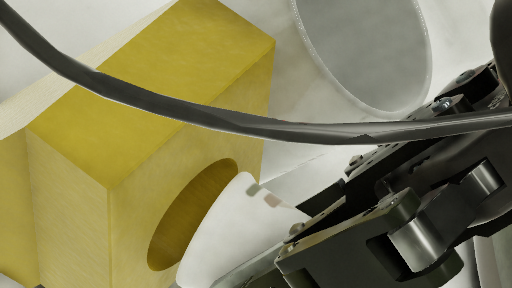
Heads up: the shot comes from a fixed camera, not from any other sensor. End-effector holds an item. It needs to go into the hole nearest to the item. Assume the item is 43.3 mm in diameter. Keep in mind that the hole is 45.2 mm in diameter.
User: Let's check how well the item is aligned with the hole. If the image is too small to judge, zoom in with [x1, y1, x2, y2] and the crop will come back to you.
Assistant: [60, 48, 300, 288]
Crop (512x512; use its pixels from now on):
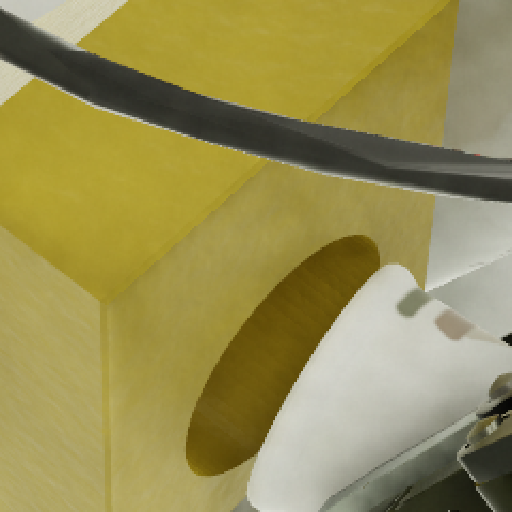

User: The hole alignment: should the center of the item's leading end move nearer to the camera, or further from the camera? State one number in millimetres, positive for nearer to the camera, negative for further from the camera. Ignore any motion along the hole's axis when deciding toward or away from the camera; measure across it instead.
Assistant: 0.6

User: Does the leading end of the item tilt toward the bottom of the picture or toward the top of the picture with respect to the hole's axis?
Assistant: down

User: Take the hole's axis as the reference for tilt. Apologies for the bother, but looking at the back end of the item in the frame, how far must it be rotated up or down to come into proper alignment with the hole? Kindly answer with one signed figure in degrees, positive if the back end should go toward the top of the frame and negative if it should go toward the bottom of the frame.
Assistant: -6°

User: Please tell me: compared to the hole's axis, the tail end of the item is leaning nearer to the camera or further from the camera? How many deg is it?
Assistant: further, 10 deg

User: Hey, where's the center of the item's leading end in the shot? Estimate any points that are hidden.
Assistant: (321, 382)

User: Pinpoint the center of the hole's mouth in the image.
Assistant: (284, 356)

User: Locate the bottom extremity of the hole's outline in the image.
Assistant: (195, 474)

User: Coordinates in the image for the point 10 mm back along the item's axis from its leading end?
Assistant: (376, 415)

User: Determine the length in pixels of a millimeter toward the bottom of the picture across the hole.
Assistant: 6.5

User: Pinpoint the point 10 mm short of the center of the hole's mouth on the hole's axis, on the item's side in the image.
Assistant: (333, 393)

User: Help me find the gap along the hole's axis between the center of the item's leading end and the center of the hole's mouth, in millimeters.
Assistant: 7.2 mm

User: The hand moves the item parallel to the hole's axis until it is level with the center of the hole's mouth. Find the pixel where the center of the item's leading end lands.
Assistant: (286, 355)

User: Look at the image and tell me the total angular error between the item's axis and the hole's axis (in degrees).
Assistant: 12 deg

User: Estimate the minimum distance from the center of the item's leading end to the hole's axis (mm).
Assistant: 0.6 mm
